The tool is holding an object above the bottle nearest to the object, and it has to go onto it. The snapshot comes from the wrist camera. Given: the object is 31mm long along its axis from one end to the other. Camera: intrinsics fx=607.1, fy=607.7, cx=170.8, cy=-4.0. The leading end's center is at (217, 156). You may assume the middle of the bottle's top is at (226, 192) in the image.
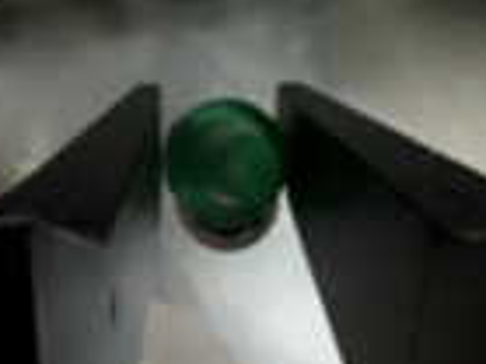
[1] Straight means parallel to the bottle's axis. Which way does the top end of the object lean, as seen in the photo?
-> Right
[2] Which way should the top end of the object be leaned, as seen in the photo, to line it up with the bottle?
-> Left
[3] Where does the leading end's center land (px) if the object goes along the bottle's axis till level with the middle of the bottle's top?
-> (218, 159)
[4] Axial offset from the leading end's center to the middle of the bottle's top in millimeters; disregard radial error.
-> Can't tell exactly from nearly end-on: about 2 to 15 mm. A side view would help.
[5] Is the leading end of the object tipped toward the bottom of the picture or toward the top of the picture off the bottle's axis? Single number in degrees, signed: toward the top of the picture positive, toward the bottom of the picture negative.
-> 7
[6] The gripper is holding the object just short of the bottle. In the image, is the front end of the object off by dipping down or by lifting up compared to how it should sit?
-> up
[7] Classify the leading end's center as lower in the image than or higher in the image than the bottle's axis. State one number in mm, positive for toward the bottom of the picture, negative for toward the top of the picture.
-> -6
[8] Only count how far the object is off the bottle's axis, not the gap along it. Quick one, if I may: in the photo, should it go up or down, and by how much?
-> Down, 6 mm
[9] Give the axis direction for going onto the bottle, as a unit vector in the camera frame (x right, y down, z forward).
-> [0.11, 0.34, 0.93]
